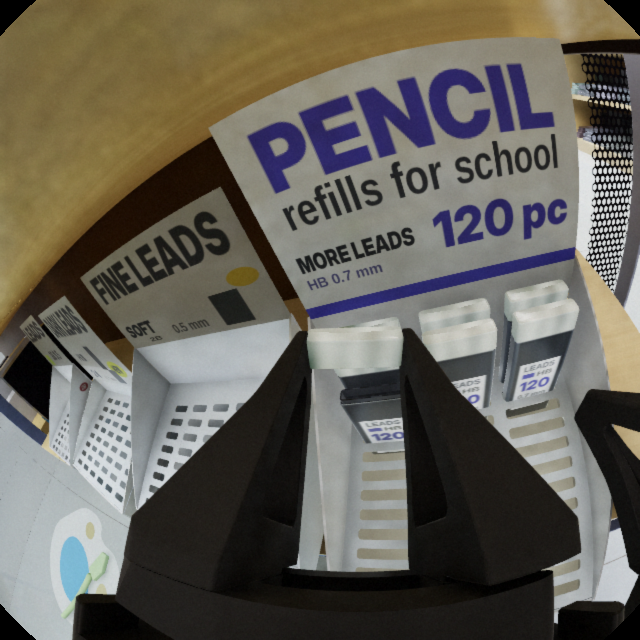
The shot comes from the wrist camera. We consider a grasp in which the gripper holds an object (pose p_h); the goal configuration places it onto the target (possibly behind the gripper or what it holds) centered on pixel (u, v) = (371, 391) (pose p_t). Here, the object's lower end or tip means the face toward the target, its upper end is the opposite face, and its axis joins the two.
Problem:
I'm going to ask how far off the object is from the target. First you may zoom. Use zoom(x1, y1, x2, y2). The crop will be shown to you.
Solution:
zoom(270, 290, 480, 500)
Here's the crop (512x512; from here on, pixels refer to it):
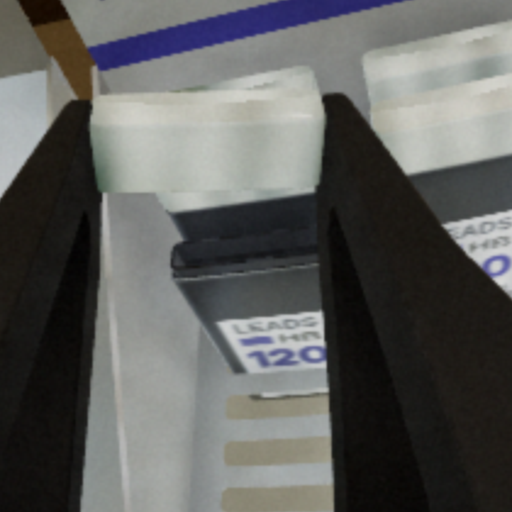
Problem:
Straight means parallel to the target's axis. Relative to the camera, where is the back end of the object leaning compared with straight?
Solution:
Away from the camera
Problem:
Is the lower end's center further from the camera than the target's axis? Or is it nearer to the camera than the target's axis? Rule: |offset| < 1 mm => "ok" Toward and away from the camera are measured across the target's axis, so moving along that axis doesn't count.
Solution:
Nearer
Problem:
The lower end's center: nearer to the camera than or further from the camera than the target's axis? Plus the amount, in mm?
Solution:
9.4 mm nearer
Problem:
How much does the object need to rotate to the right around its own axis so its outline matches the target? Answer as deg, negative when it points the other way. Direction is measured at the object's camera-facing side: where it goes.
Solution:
-6.2
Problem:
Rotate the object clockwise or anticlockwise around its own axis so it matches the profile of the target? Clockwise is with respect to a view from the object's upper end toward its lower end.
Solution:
Clockwise
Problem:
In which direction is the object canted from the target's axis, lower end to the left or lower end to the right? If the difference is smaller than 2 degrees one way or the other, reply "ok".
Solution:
Left
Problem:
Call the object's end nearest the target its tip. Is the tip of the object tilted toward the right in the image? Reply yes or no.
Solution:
no
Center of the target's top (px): (248, 247)
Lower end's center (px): (208, 174)
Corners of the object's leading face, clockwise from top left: (100, 160), (315, 153), (322, 188), (94, 195)
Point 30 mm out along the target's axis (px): (201, 142)
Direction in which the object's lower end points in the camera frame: [0.09, 0.86, 0.50]
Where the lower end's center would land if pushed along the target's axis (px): (259, 288)
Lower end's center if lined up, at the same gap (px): (196, 131)
